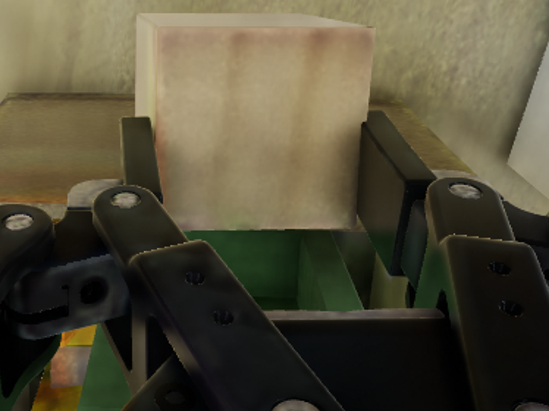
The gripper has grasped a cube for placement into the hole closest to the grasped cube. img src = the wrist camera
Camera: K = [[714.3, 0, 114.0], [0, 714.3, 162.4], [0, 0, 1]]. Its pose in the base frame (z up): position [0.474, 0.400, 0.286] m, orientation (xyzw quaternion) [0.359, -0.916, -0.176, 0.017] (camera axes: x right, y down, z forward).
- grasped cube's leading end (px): [232, 196]
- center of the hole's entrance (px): [229, 269]
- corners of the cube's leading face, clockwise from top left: [134, 171], [291, 169], [357, 229], [153, 232]
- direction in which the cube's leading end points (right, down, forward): [0.00, 0.97, 0.26]
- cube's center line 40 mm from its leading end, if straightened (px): [238, 46]
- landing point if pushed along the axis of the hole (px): [227, 289]

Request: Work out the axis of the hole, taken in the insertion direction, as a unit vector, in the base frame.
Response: [-0.68, 0.73, 0.00]

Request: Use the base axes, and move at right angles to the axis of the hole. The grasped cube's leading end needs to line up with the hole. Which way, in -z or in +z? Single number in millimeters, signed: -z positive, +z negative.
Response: 12

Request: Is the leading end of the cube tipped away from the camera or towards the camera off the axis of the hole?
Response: towards

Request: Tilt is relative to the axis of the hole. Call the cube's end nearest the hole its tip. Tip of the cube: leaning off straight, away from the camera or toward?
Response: Toward

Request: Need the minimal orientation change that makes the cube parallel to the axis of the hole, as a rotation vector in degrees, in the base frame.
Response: [-3, -3, 1]

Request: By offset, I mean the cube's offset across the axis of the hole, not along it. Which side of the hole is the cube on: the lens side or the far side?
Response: the lens side

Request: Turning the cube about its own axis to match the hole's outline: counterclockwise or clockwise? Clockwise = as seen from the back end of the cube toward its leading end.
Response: clockwise

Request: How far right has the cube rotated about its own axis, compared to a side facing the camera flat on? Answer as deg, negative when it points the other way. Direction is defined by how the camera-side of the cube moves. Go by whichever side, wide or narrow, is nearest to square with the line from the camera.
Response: 13
